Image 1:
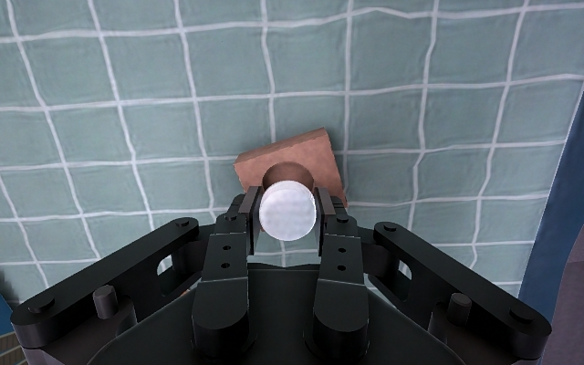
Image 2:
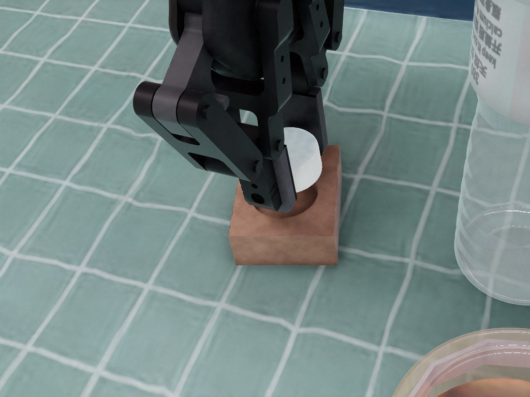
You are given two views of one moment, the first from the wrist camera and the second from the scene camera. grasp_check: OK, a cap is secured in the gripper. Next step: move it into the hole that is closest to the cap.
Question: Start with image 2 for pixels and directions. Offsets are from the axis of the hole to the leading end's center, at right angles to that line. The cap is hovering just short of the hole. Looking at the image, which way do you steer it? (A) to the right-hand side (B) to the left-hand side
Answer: B
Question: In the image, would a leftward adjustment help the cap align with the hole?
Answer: Yes
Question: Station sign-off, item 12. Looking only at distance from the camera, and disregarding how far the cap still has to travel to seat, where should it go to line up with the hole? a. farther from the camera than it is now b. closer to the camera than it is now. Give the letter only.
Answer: a
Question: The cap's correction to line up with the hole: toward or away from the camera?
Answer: Away
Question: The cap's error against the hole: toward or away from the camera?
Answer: Toward
